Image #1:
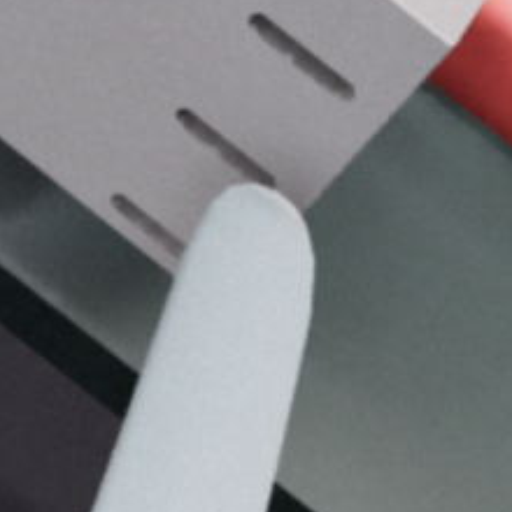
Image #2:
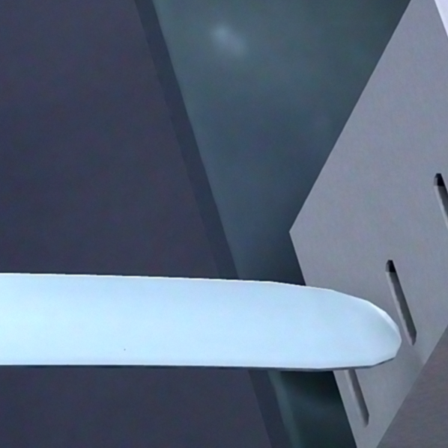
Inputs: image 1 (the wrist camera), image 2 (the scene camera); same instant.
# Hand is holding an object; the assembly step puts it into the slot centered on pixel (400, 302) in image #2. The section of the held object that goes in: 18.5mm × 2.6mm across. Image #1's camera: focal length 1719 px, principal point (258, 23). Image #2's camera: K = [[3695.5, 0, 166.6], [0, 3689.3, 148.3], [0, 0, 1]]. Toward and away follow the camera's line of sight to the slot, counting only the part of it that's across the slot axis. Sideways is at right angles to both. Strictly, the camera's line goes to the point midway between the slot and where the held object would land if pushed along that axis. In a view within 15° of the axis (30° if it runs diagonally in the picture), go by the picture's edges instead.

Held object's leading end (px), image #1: (272, 196)
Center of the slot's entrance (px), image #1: (225, 150)
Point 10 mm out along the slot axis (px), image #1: (198, 184)
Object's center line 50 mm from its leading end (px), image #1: (213, 405)
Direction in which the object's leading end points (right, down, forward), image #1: [0.16, -0.46, 0.88]
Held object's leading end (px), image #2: (394, 330)
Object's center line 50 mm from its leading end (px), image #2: (177, 324)
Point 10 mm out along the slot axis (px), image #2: (351, 300)
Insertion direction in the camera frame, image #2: [0.92, 0.06, 0.38]
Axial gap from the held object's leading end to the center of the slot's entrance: 5 mm
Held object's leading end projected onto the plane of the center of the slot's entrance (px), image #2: (421, 331)
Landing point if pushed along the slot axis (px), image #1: (285, 176)
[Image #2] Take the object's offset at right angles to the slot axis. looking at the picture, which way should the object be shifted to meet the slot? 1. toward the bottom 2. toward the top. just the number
2
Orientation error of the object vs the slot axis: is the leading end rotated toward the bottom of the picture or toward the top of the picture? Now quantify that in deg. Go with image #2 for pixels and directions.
Up, 1°
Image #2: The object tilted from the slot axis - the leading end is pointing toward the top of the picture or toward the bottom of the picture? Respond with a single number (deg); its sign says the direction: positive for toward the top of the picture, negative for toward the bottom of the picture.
+1
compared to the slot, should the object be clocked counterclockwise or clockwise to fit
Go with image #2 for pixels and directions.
clockwise
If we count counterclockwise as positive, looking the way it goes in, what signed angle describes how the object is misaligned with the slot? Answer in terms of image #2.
2°
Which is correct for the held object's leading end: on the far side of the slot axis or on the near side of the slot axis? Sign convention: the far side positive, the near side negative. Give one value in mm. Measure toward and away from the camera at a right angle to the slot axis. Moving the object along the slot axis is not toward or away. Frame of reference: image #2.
-9
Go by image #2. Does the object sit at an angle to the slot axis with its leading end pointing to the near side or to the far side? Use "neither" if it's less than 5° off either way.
Far side
